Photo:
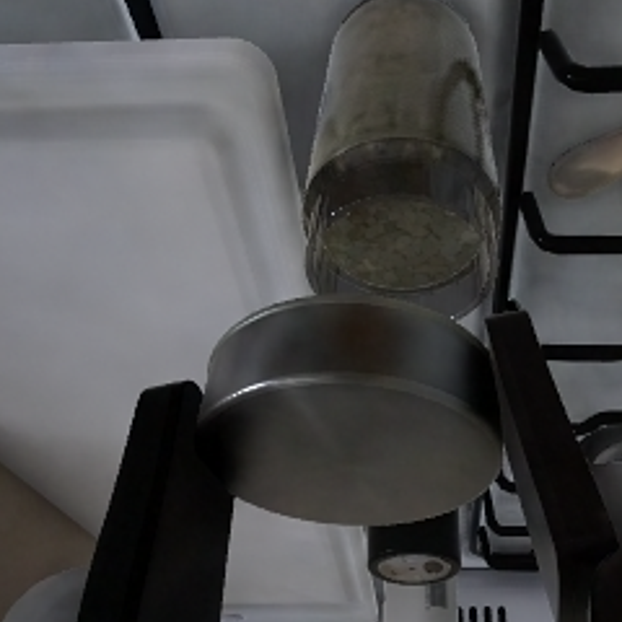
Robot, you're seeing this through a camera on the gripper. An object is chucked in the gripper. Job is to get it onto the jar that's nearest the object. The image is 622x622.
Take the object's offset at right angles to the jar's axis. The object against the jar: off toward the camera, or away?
toward the camera
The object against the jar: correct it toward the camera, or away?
away
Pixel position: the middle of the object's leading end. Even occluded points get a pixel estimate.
(355, 388)
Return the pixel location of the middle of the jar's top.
(401, 272)
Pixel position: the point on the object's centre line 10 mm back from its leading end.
(351, 444)
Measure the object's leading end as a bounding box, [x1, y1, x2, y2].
[209, 290, 499, 457]
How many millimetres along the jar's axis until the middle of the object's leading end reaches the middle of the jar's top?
32.2 mm
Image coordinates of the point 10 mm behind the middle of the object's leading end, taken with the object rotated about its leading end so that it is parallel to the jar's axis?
(351, 443)
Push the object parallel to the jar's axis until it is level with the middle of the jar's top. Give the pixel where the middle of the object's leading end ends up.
(365, 251)
